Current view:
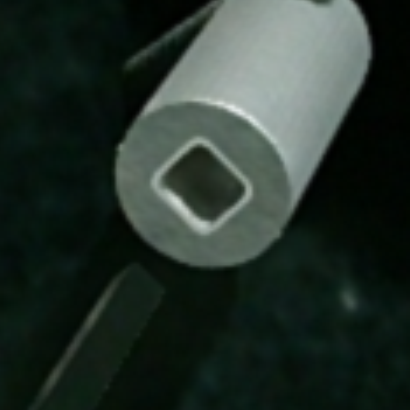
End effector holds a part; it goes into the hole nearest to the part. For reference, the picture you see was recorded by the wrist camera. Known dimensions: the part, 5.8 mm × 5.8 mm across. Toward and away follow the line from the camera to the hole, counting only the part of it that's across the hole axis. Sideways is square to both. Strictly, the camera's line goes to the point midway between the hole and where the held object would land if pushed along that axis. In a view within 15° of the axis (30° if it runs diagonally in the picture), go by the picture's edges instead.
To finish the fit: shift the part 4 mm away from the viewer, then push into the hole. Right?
Not yet. That move goes the wrong way. Shift the part 4 mm toward the viewer. Then slide it straight in.

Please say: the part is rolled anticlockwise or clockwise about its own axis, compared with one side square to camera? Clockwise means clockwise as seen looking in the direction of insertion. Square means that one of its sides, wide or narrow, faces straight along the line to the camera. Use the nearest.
clockwise
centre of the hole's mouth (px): [201, 186]
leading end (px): [139, 284]
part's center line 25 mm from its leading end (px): [79, 380]
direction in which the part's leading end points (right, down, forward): [0.30, -0.54, 0.79]
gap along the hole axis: 23 mm
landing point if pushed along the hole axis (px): [188, 206]
